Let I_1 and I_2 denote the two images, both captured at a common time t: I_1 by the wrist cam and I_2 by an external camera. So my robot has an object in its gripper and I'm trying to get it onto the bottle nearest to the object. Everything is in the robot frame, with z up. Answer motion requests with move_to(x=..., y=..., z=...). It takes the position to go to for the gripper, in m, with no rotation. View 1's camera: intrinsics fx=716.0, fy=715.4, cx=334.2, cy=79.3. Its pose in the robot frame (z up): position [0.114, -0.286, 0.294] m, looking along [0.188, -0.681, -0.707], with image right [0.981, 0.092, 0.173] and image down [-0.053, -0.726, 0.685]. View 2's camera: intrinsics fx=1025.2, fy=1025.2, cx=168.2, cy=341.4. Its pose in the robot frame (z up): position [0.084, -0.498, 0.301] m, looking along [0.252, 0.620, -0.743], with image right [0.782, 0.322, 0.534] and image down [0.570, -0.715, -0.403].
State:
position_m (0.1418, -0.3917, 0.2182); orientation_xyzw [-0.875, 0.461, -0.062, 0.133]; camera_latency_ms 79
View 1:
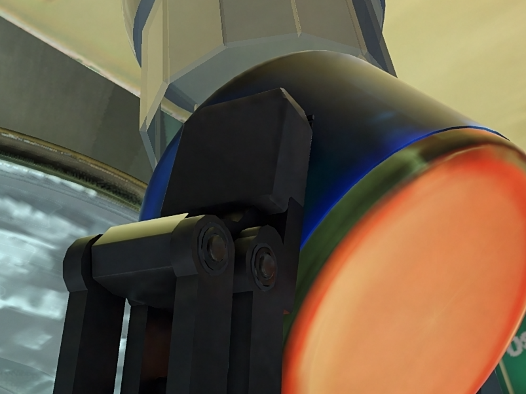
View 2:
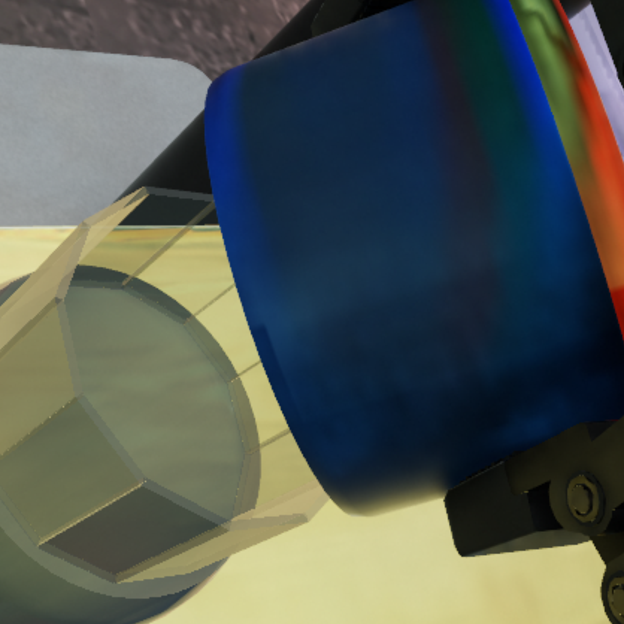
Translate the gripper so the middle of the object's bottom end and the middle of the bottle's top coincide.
move_to(x=0.1422, y=-0.3917, z=0.2003)
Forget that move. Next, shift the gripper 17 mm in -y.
move_to(x=0.1418, y=-0.4087, z=0.2182)
